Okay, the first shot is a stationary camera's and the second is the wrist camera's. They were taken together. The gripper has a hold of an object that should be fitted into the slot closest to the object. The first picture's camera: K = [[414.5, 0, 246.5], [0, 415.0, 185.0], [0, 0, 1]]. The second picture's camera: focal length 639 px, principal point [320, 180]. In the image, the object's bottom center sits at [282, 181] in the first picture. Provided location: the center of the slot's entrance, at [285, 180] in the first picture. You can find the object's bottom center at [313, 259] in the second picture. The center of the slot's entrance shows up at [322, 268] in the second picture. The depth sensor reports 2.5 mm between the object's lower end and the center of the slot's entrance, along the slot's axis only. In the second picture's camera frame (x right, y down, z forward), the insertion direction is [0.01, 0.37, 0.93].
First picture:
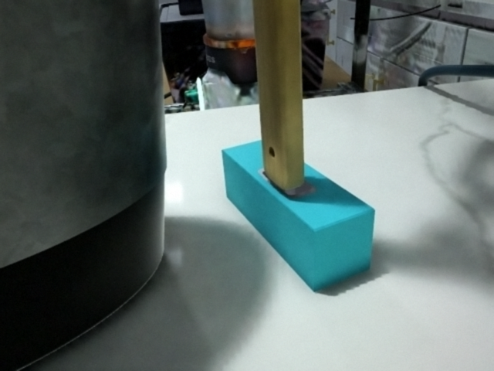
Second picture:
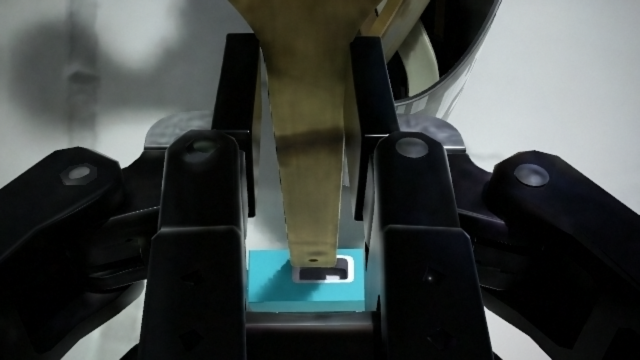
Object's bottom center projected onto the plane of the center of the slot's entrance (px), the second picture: [313, 261]
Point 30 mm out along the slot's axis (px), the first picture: [283, 112]

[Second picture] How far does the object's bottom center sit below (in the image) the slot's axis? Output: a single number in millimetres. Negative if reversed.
-4

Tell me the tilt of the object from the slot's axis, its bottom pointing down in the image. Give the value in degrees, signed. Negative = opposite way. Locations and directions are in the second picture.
1

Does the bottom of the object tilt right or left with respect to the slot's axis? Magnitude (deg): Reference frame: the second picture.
1° left
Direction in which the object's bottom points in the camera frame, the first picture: [0.09, 0.88, 0.47]
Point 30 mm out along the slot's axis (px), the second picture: [322, 253]
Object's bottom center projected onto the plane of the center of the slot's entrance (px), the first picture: [282, 186]
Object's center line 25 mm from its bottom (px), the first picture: [279, 124]
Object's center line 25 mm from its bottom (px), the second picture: [313, 245]

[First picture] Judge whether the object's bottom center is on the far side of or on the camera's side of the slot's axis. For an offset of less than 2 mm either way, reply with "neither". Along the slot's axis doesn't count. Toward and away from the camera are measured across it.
Camera's side
